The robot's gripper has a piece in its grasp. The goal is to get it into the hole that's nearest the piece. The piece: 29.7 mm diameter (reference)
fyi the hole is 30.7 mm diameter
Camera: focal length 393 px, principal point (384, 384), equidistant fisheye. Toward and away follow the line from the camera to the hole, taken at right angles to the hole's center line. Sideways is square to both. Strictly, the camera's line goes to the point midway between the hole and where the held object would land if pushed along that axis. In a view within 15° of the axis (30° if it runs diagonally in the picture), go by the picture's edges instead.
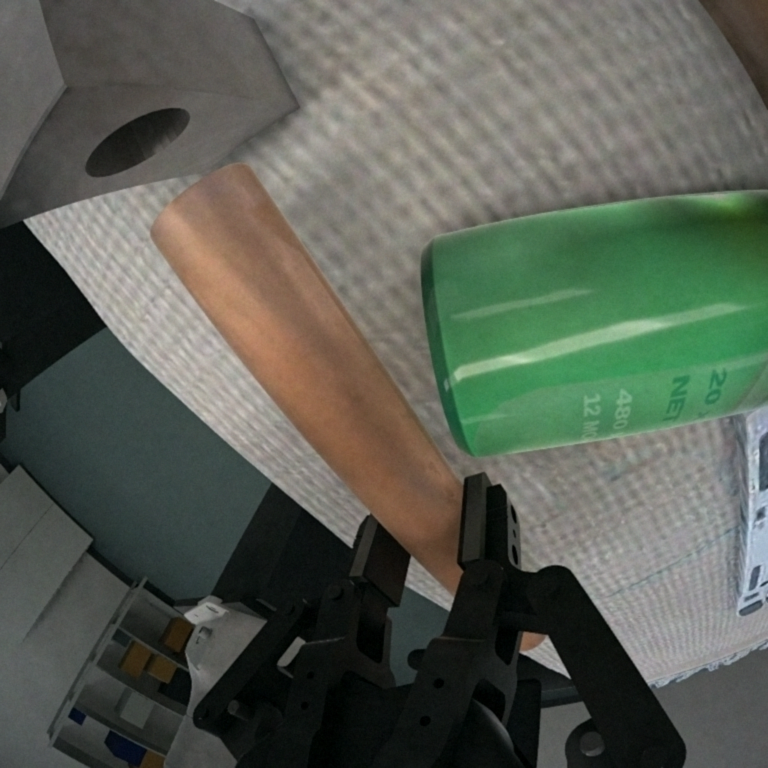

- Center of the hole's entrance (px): (137, 143)
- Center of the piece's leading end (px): (196, 197)
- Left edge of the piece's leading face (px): (147, 233)
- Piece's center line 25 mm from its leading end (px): (252, 277)
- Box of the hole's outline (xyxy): [85, 107, 190, 177]
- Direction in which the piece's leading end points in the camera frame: [-0.51, -0.75, -0.42]
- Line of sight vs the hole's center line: 67°
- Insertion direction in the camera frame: [-0.40, -0.81, -0.42]
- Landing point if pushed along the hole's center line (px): (160, 122)
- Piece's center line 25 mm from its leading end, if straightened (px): (242, 283)
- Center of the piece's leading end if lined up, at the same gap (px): (172, 215)
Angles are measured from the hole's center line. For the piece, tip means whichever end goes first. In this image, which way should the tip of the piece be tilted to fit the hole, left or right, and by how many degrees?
Right, 7 degrees
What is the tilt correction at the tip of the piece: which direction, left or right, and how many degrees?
Right, 7°
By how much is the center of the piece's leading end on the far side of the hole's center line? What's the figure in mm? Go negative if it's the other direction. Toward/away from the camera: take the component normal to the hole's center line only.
-5.3
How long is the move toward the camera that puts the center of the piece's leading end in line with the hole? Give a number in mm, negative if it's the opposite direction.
-5.3
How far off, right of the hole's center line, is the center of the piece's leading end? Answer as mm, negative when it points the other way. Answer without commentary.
+7.5
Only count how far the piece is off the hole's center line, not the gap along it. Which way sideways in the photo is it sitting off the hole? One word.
right
